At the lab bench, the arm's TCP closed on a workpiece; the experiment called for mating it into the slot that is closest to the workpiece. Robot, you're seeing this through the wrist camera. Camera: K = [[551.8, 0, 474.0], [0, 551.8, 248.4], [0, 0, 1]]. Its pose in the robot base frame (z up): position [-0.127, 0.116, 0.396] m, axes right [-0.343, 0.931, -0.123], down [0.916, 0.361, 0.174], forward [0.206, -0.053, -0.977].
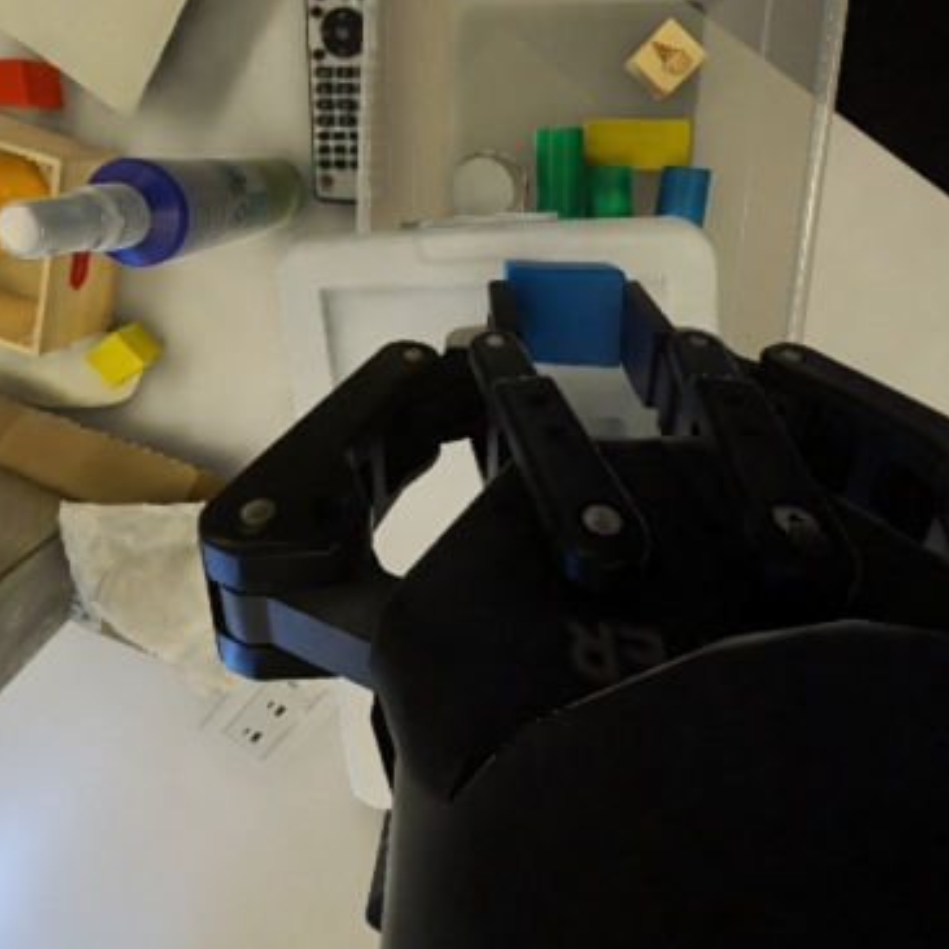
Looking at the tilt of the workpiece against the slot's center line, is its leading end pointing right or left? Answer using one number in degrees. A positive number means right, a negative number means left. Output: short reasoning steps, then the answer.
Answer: Leading end at [557, 357]
20 mm back along its center line: [559, 295]
If it were straight, that would be at [559, 295]
The difference has a component of 0.2 px right
At about 3.25 px/mm, that's 0.2 / 3.25 = 0.1 mm
Its rear end leans asin(0.1 / 20) = 0° that way
So: 0

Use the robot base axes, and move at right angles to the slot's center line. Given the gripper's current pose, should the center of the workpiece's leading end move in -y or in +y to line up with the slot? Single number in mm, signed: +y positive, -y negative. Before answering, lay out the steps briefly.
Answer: Move right ≈ 6.7 mm, along [-0.33, 0.94, 0.06]
Move away from the camera ≈ -5.1 mm, along [-0.02, 0.05, -1.00]
y: 6.7 × 0.94 + -5.1 × 0.05 = 6.0 mm
So: 6.0

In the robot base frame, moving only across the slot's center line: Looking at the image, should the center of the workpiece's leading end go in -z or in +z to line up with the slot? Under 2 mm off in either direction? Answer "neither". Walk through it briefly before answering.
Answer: Move right ≈ 6.7 mm, along [-0.33, 0.94, 0.06]
Move away from the camera ≈ -5.1 mm, along [-0.02, 0.05, -1.00]
z: 6.7 × 0.06 + -5.1 × -1.0 = 5.5 mm
So: +z

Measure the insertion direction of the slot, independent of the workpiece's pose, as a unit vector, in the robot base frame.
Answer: [0.94, 0.33, 0.00]

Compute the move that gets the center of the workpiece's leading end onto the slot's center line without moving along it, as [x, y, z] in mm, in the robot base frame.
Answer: [-2.1, 6.1, 5.5]

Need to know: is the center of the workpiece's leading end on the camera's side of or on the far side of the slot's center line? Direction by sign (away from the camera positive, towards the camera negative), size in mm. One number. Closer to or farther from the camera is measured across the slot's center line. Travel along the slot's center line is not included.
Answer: 5.1

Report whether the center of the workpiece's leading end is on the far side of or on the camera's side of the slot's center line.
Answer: Far side

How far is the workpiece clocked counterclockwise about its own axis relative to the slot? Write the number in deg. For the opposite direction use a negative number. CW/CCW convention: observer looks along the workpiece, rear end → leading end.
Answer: -8

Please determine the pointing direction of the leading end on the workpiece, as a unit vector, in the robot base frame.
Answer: [0.94, 0.33, 0.04]
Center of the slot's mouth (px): [575, 431]
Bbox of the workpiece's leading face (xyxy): [500, 346, 620, 368]
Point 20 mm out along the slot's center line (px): [578, 370]
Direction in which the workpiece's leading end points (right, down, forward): [-0.02, 0.99, 0.14]
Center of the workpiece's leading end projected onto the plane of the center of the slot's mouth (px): [554, 421]
